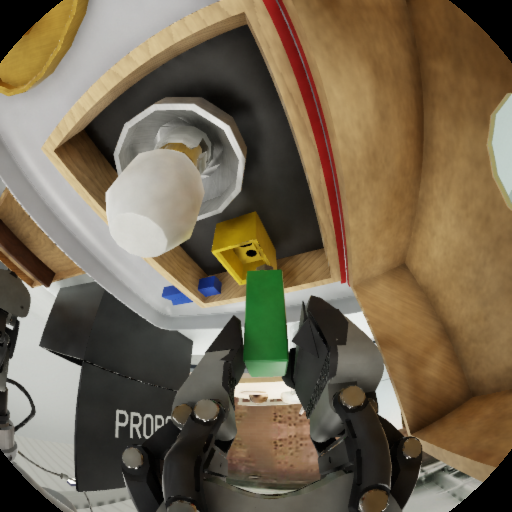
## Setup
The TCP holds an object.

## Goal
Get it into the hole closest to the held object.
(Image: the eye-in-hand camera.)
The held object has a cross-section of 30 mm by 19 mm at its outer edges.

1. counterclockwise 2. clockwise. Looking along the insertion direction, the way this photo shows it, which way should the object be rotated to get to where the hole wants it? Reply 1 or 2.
1
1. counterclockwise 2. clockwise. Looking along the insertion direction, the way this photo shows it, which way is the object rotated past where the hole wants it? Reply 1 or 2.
2
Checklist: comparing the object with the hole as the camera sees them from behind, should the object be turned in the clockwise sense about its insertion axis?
No
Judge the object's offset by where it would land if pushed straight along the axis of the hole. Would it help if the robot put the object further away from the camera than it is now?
No
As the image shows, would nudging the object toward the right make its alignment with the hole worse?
Yes
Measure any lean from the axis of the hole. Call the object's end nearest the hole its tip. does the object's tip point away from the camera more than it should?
yes
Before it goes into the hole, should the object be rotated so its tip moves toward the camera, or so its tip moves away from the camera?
It should be rotated so its tip moves toward the camera.
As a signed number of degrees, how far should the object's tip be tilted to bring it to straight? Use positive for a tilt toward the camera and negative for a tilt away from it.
+4°
